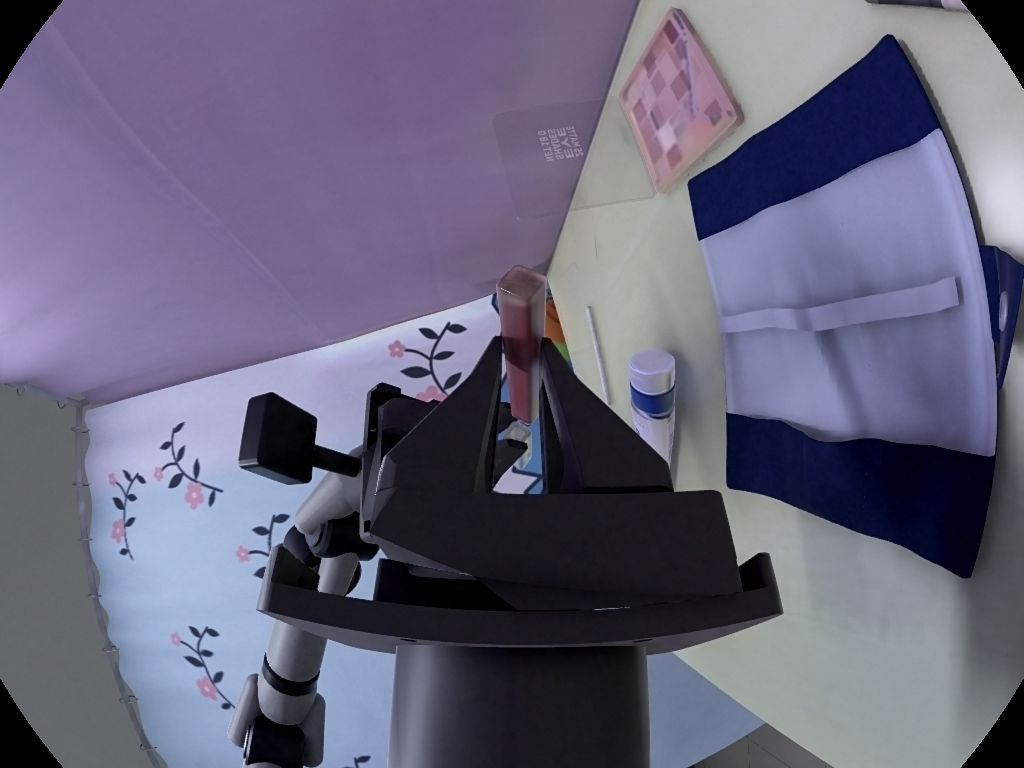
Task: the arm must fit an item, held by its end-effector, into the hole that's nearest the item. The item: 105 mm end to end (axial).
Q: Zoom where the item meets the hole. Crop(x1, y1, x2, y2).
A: crop(470, 370, 570, 470)
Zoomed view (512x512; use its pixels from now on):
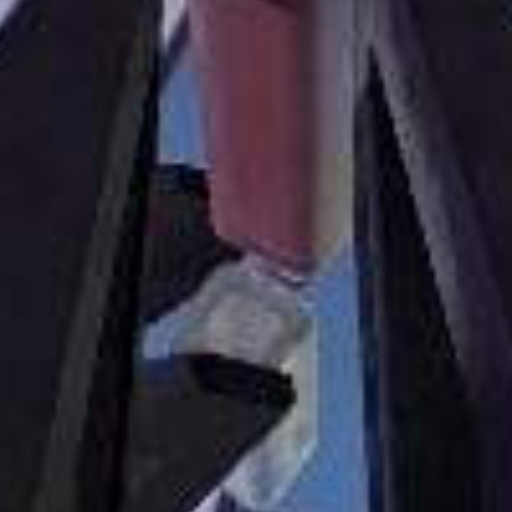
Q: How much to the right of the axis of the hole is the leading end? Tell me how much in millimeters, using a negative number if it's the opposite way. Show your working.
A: Leading end at [293, 256], hole at [241, 328]
Gap along the axis ≈ 3.2 mm
Pushed straight in, it lands at [293, 269]
Its miss has a component of 56.0 px to the right
Scale that way ≈ 9.78 px/mm
Offset = 56.0 / 9.78 = 5.7 mm
=> 5.7
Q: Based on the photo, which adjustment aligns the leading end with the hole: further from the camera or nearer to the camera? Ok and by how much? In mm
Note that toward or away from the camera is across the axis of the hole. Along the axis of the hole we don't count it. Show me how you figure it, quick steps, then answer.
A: Leading end at [293, 256], hole at [241, 328]
Gap along the axis ≈ 3.2 mm
Pushed straight in, it lands at [293, 269]
Its miss has a component of 55.9 px further from the camera
Scale that way ≈ 9.03 px/mm
Offset = 55.9 / 9.03 = 6.2 mm
=> Nearer, 6.2 mm
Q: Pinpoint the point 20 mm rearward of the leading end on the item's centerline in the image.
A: [289, 173]
